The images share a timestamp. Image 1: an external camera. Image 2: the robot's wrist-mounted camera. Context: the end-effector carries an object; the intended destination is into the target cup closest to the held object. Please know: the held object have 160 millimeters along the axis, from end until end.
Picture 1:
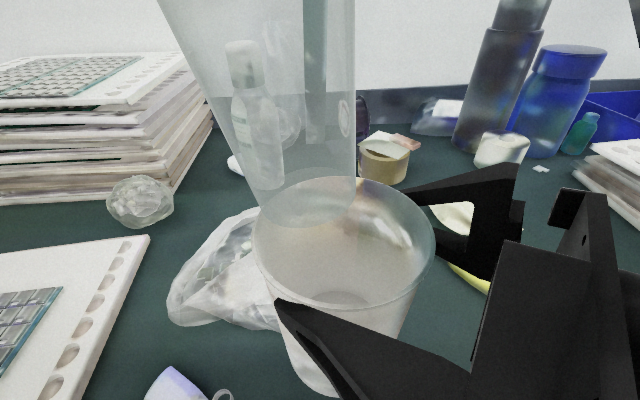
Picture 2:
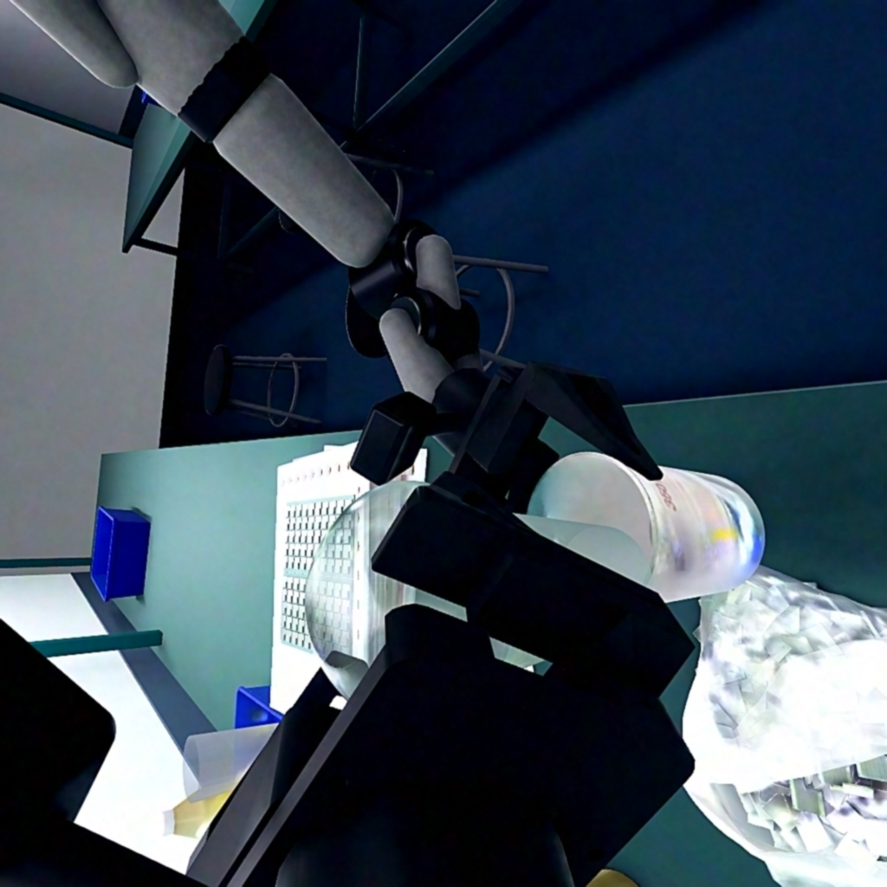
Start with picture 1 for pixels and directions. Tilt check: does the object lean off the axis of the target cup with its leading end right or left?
Right
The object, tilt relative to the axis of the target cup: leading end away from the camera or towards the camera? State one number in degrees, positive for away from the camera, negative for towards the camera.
0.4
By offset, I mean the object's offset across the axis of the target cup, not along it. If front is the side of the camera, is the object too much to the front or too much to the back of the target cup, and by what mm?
Too much to the back, 20.8 mm.
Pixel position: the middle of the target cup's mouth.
(341, 225)
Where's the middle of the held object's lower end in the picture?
(307, 193)
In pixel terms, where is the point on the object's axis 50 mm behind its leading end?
(286, 102)
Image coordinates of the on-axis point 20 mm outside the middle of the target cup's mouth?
(342, 193)
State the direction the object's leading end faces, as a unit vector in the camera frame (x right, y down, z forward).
[0.16, 0.76, 0.63]
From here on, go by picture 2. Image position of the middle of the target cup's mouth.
(583, 533)
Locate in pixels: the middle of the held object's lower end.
(603, 577)
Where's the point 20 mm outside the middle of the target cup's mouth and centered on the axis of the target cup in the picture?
(557, 533)
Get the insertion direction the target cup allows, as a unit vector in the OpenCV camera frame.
[0.80, 0.09, 0.60]
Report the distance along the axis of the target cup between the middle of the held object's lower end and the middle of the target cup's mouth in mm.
4.3 mm
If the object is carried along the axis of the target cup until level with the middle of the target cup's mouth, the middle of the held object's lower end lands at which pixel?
(608, 577)
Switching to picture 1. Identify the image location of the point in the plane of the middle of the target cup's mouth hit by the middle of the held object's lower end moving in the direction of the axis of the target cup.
(308, 199)
